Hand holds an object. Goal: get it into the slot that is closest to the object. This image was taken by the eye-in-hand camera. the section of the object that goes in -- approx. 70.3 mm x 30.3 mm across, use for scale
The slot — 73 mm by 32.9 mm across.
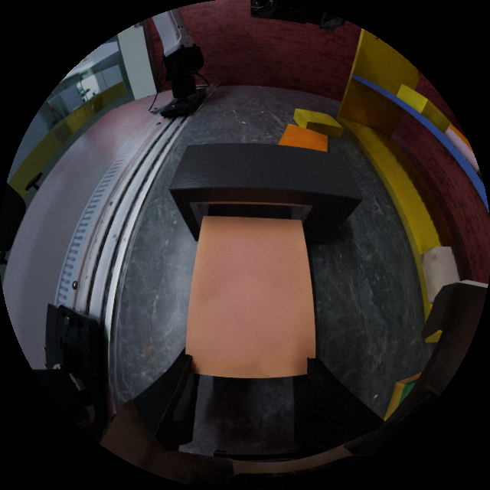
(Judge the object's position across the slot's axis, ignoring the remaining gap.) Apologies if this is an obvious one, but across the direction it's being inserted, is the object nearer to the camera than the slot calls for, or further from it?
further

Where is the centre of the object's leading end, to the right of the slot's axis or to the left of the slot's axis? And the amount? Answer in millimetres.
0.8 mm right

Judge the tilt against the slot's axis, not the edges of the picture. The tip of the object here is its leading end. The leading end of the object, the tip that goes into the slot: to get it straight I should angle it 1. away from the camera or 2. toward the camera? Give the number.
2

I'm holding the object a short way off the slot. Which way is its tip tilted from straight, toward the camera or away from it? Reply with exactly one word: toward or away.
away
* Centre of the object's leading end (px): (251, 229)
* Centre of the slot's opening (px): (250, 218)
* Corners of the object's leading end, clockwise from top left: (202, 215), (301, 219), (291, 240), (209, 237)
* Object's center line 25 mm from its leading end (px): (251, 258)
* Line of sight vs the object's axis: 56°
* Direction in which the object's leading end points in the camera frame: [0.03, -0.88, 0.48]
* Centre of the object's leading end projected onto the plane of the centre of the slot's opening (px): (251, 225)
